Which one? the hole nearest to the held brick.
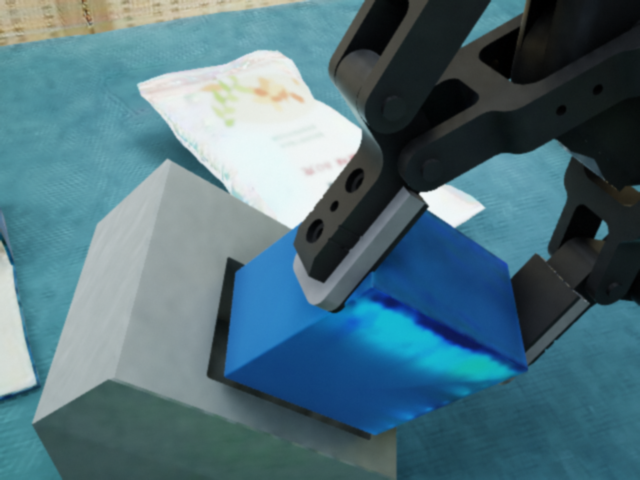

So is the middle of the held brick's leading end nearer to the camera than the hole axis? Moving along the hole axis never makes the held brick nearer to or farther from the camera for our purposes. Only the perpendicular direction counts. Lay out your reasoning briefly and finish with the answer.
Leading end at [306, 355], hole at [300, 350]
Gap along the axis ≈ 2.8 mm
Pushed straight in, it lands at [301, 358]
Its miss has a component of 2.6 px nearer to the camera
Scale that way ≈ 2.12 px/mm
Offset = 2.6 / 2.12 = 1.2 mm
Final answer: Yes
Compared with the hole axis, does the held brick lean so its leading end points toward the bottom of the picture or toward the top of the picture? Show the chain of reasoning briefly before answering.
Leading end at [306, 355]
50 mm back along its center line: [418, 293]
If it were straight, that would be at [419, 304]
The difference has a component of 10.0 px toward the top of the picture
At about 3.5 px/mm, that's 10.0 / 3.5 = 2.9 mm
Its tail end leans asin(2.9 / 50) = 3° that way, so its leading end points toward the bottom of the picture
Final answer: Down
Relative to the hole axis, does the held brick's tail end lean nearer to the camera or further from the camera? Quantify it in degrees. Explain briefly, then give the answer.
Leading end at [306, 355]
50 mm back along its center line: [418, 293]
If it were straight, that would be at [419, 304]
The difference has a component of 4.3 px further from the camera
At about 1.97 px/mm, that's 4.3 / 1.97 = 2.2 mm
Its tail end leans asin(2.2 / 50) = 3° that way, so its leading end points nearer to the camera
Final answer: 3 degrees further
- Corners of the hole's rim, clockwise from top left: [227, 256], [373, 330], [371, 441], [206, 377]
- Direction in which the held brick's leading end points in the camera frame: [-0.66, 0.46, 0.59]
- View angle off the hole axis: 45 degrees
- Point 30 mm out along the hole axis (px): [362, 321]
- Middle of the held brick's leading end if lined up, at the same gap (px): [306, 348]
